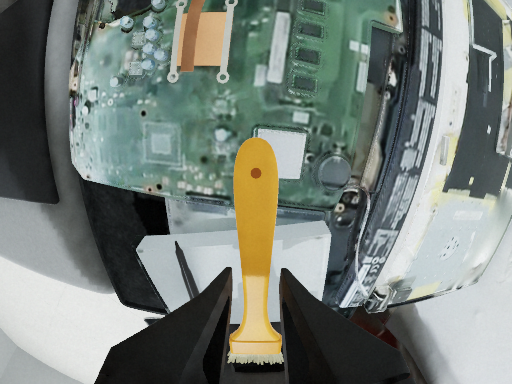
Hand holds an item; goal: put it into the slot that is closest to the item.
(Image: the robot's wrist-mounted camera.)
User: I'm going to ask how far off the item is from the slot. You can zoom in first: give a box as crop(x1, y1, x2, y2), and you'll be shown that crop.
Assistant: crop(110, 94, 400, 384)
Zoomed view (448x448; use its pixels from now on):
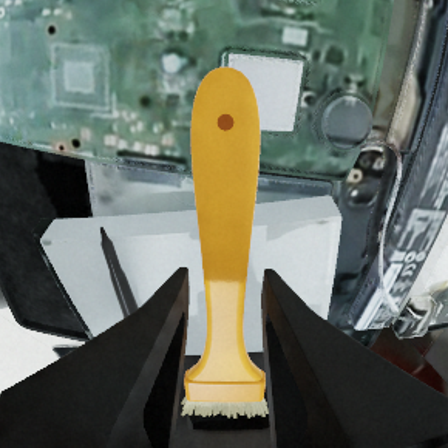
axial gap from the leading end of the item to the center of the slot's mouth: 6.6 mm
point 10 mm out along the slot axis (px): [229, 411]
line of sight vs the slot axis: 22 degrees
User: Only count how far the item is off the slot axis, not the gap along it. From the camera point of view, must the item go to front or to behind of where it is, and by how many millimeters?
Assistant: To front, 2.0 mm
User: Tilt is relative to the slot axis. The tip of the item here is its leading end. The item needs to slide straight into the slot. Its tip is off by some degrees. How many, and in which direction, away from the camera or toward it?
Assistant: 11 degrees, toward the camera.
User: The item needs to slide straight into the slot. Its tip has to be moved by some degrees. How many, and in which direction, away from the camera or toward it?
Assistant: 11 degrees, away from the camera.
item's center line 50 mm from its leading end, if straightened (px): [210, 355]
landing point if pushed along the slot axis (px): [226, 416]
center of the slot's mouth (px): [231, 419]
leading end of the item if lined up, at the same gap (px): [230, 414]
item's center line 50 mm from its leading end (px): [225, 332]
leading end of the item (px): [225, 411]
